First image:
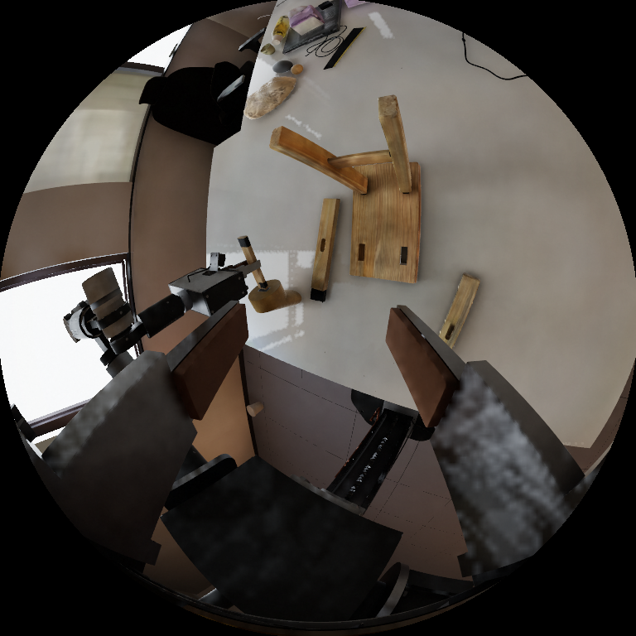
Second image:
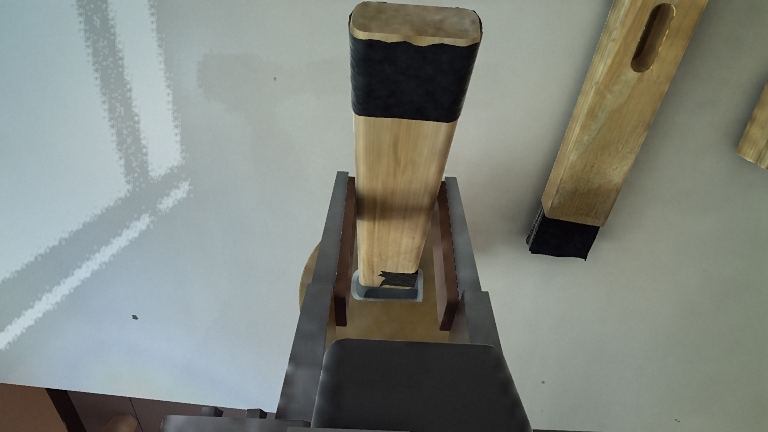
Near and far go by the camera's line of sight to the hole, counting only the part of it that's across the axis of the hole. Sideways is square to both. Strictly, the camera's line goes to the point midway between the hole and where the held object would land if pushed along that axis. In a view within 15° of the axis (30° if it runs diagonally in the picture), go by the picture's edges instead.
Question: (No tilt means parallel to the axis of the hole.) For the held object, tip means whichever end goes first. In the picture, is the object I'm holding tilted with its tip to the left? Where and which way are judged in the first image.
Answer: Yes
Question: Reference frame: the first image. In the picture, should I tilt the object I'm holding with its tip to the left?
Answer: No
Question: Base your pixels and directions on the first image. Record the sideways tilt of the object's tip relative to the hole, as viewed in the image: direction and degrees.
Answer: Left, 3°
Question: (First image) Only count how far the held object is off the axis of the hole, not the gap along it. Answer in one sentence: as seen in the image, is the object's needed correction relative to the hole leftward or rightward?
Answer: Its needed correction is leftward.
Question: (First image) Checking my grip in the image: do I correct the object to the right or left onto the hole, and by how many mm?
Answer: Left, 1 mm
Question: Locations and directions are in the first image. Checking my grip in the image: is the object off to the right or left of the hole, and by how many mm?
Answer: Right, 1 mm
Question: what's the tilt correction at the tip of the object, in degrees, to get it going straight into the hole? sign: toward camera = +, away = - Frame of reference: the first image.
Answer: +8°
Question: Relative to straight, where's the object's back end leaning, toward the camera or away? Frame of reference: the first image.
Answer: It's leaning toward the camera.
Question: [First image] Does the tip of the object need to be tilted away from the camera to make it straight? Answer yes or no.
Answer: no
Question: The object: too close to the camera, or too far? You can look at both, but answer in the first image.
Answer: Too far
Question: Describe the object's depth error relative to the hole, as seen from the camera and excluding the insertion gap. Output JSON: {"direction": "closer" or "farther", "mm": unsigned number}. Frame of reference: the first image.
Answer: {"direction": "farther", "mm": 1}
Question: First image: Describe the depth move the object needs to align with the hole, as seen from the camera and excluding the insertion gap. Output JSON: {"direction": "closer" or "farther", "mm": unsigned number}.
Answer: {"direction": "closer", "mm": 1}
